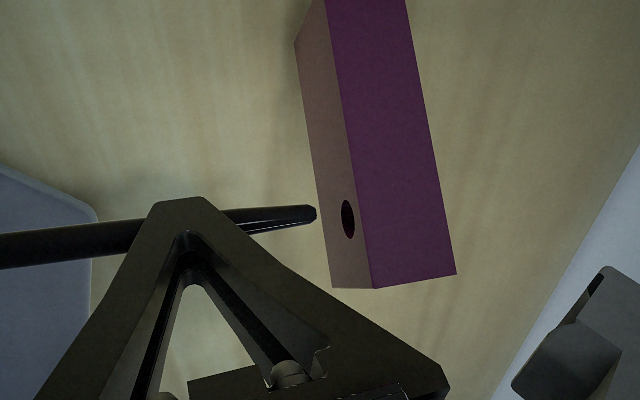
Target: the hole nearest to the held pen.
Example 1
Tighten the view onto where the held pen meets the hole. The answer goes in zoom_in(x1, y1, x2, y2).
zoom_in(210, 130, 380, 300)
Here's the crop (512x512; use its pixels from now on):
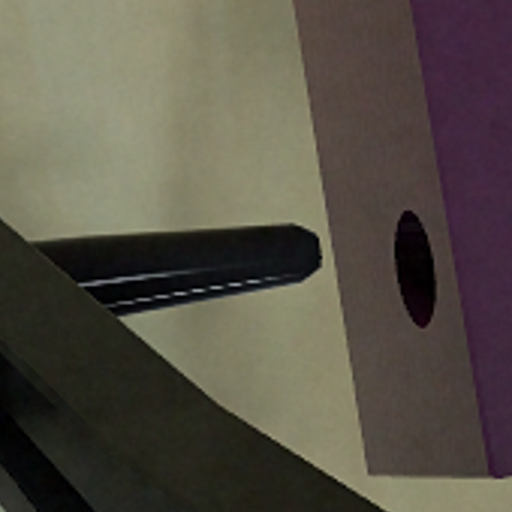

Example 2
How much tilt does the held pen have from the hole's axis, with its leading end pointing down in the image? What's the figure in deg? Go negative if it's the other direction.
0.3

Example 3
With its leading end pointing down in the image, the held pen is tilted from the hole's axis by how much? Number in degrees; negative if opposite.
0.3

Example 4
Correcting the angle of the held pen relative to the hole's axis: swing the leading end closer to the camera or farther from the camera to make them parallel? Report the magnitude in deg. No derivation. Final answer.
Farther, 0.3 deg

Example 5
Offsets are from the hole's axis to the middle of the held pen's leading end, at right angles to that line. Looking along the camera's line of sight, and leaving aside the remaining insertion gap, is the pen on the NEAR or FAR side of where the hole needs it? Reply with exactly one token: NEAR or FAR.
NEAR

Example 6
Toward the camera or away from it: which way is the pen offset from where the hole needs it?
Toward
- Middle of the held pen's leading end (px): (316, 250)
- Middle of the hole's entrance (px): (414, 269)
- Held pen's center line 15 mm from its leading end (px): (161, 269)
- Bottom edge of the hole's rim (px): (422, 328)
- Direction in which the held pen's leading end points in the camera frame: [0.96, -0.11, 0.27]
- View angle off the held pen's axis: 75.1 deg
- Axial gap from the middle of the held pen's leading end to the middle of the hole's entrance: 10.9 mm
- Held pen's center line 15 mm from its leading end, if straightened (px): (162, 270)
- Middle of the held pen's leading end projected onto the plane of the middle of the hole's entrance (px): (423, 237)
